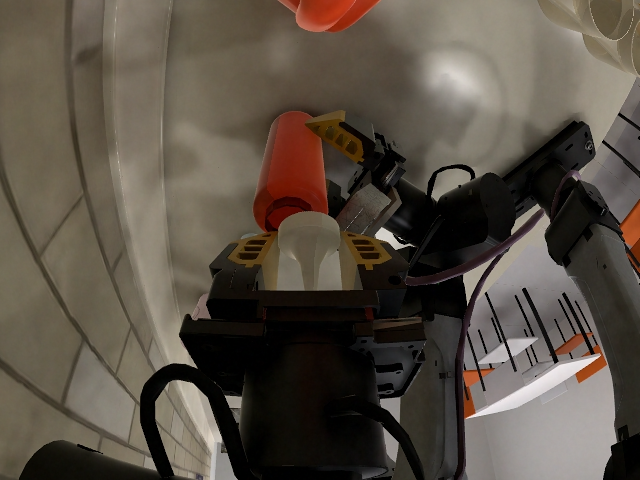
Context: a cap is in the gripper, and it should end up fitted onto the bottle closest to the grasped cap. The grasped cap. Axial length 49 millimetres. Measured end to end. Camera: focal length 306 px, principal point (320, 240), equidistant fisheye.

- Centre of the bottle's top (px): (289, 224)
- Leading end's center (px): (308, 230)
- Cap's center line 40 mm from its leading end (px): (310, 284)
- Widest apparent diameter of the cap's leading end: 61 px
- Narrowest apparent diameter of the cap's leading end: 37 px
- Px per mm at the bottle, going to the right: 1.5
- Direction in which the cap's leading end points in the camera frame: [-0.05, -0.82, 0.58]
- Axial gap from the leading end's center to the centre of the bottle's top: 5 mm
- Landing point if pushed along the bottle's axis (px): (308, 224)
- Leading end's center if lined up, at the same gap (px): (289, 230)
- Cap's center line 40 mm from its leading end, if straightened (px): (309, 277)
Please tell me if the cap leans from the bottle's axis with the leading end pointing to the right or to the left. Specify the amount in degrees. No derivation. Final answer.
Left, 1 deg
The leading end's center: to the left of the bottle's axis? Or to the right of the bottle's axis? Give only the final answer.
Right
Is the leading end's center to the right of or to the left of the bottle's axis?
Right
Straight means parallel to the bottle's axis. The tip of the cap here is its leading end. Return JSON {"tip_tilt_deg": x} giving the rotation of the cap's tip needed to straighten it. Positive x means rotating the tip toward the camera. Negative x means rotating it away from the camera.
{"tip_tilt_deg": -11}
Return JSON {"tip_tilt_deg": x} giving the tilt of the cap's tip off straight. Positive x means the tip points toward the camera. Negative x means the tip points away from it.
{"tip_tilt_deg": 11}
